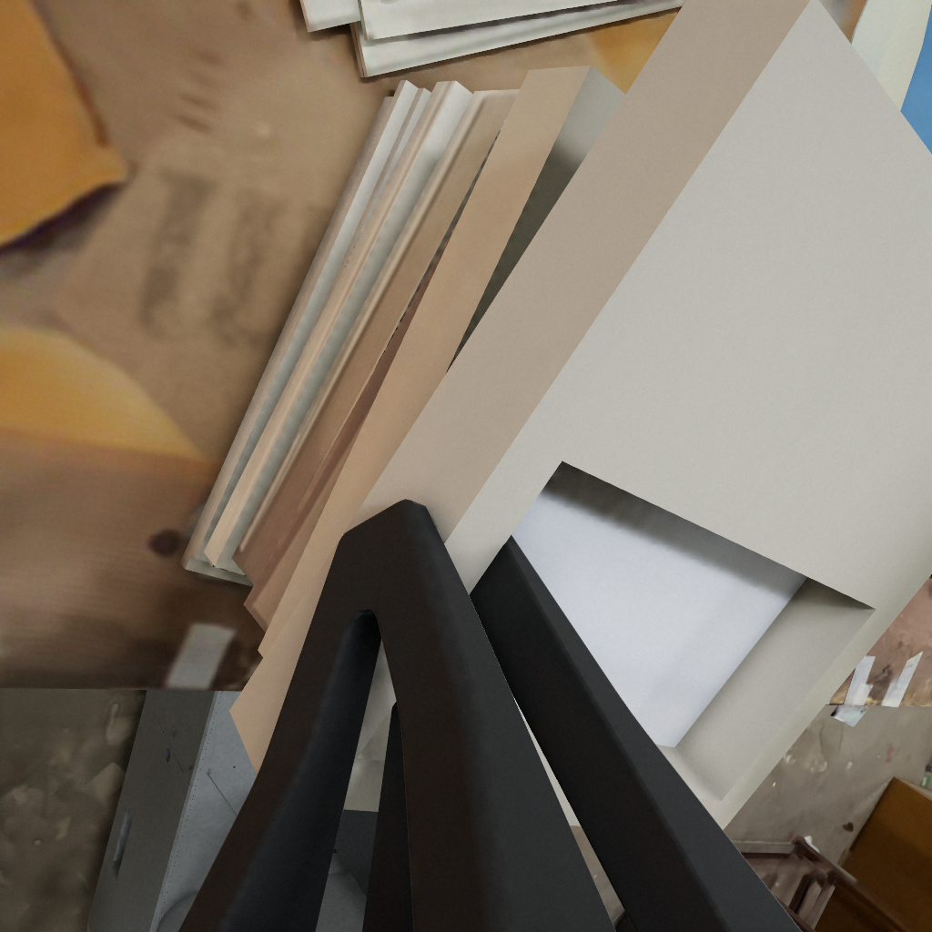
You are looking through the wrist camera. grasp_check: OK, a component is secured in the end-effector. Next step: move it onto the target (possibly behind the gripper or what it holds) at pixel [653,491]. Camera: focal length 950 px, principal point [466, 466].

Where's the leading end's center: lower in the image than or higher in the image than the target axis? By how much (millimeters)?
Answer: 1 mm higher
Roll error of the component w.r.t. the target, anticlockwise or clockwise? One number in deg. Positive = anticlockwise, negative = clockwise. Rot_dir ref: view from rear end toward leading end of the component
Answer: -1
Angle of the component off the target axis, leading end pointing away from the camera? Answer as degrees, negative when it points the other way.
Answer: -5
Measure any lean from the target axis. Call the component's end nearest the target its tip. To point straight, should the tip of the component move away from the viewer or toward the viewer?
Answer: away
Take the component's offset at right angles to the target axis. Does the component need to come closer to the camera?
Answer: No.
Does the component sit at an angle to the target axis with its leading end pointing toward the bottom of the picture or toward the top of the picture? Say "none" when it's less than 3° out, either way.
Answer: Up
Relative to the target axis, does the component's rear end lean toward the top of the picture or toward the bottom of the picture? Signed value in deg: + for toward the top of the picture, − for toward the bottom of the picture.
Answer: -12
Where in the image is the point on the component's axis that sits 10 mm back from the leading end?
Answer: [715, 525]
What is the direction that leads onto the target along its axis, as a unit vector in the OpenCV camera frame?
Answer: [-0.51, -0.29, 0.81]
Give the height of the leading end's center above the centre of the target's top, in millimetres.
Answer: 23
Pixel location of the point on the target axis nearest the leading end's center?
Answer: [735, 529]
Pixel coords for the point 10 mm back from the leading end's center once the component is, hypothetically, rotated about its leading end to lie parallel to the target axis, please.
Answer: [719, 513]
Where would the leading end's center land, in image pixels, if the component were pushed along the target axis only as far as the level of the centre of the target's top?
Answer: [598, 457]
